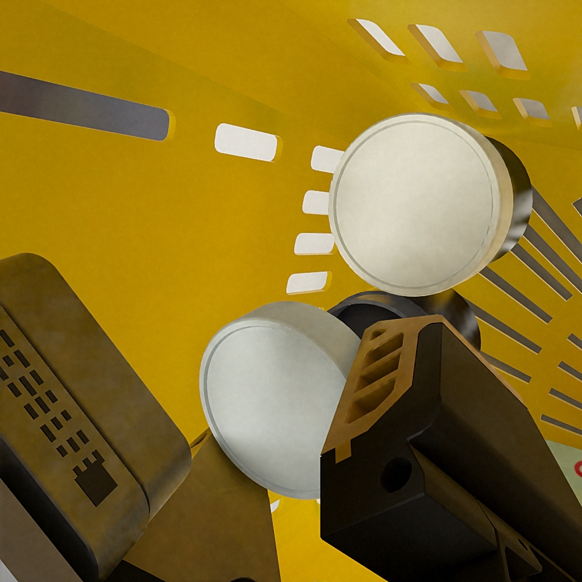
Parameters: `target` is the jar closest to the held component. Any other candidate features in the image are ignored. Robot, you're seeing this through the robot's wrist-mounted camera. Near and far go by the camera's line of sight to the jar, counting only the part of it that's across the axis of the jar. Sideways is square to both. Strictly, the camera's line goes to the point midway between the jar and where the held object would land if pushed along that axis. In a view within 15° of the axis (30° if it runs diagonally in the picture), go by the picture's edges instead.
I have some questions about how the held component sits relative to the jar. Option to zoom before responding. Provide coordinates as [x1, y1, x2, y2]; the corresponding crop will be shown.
[210, 240, 520, 550]
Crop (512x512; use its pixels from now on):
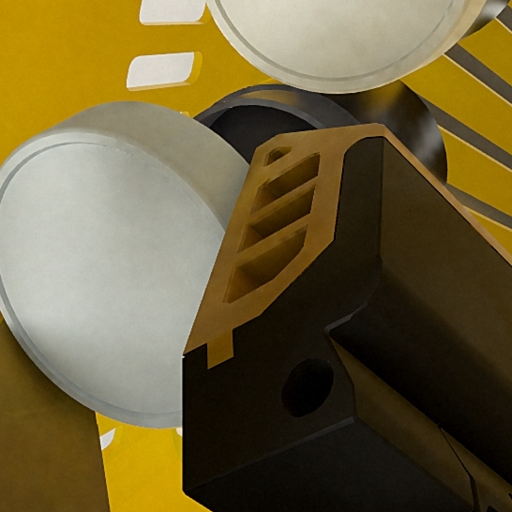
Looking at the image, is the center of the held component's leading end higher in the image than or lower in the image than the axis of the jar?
higher
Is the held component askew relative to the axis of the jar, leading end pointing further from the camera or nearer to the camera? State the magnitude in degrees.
nearer, 5°
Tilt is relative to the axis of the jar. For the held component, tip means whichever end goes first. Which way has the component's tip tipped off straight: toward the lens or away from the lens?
Toward the lens, by 5°.
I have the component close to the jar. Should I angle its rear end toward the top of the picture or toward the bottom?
Top
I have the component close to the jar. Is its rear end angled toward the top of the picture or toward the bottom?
Bottom
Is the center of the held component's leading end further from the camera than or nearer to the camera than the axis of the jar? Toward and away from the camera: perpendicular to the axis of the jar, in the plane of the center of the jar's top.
further
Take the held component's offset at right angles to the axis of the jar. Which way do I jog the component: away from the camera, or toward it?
toward
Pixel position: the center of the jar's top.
(259, 214)
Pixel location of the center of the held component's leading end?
(152, 246)
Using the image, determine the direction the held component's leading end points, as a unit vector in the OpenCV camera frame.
[0.53, -0.28, 0.80]
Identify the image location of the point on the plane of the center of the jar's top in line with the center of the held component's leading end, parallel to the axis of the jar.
(235, 199)
